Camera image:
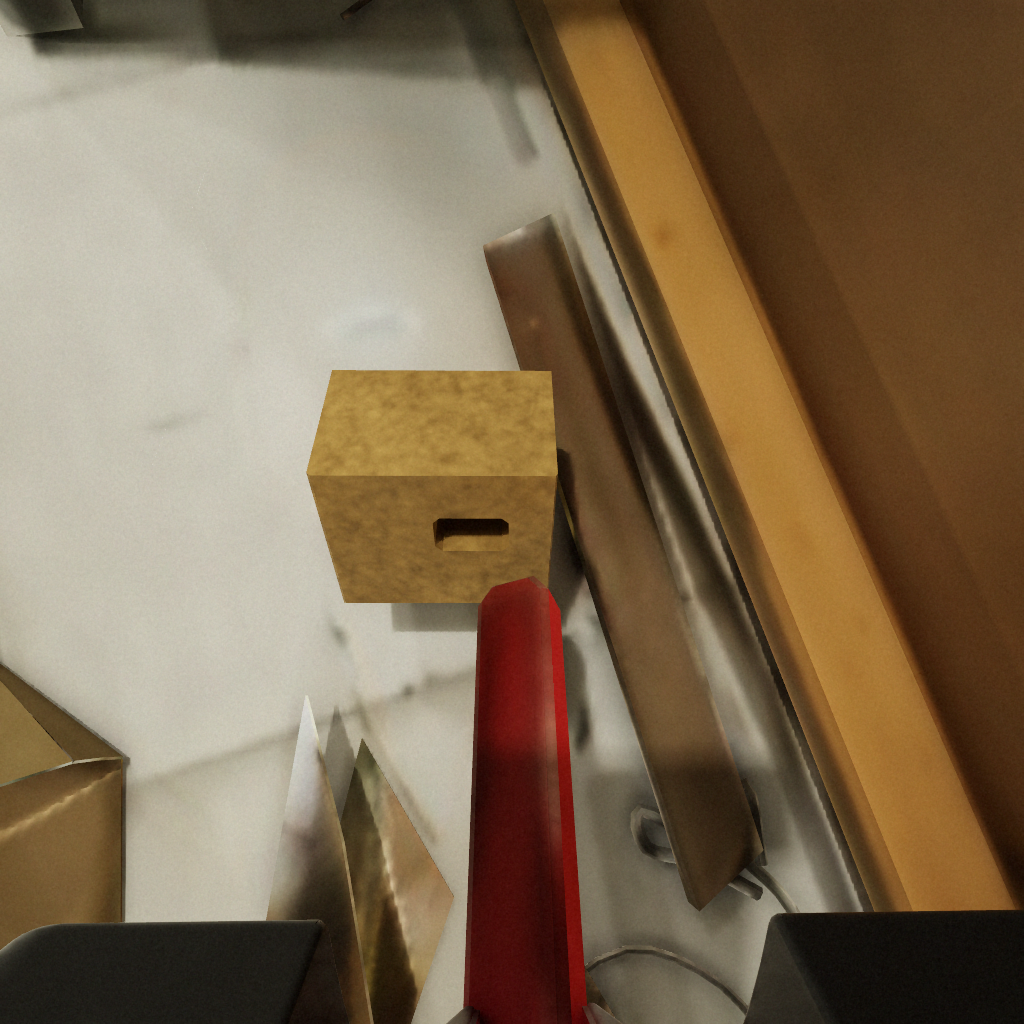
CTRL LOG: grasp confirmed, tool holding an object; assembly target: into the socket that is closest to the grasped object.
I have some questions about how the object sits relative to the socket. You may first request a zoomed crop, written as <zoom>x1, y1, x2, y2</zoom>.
<zoom>300, 310, 790, 800</zoom>
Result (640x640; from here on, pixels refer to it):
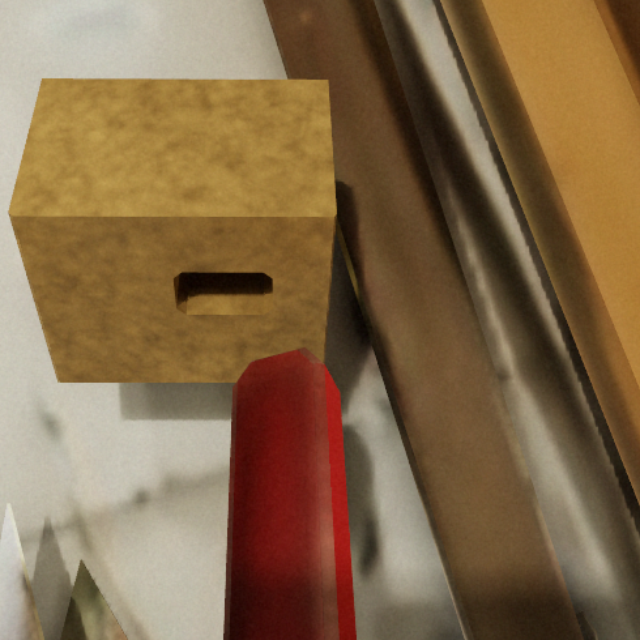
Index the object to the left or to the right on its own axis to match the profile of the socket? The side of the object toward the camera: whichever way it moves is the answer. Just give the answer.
right
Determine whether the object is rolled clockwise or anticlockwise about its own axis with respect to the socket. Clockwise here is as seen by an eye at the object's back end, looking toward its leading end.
anticlockwise
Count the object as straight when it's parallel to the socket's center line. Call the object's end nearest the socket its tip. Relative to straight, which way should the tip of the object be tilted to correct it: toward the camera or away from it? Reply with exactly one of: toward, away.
toward
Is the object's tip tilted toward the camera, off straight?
No.
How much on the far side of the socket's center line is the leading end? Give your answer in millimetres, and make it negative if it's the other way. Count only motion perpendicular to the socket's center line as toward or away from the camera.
5.5
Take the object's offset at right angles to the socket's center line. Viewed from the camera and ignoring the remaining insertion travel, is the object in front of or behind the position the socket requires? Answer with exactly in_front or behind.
behind
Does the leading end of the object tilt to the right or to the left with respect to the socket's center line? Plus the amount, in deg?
1° right
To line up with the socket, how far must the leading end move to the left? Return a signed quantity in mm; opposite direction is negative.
14.0
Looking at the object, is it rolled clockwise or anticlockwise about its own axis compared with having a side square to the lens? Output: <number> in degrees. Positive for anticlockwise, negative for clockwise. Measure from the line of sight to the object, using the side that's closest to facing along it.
21
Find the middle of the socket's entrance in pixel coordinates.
(223,294)
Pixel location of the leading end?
(286,368)
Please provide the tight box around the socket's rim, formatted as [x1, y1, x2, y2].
[172, 272, 272, 314]
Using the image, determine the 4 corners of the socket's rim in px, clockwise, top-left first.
(172,272), (272,272), (272,314), (177,314)
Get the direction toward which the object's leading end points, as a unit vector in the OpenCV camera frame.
[0.00, -0.69, 0.72]
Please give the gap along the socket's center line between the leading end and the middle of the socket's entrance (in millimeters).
16.1
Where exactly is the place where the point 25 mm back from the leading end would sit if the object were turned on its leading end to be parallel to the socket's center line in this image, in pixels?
(287,471)
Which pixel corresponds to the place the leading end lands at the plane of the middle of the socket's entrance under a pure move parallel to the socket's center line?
(285,310)
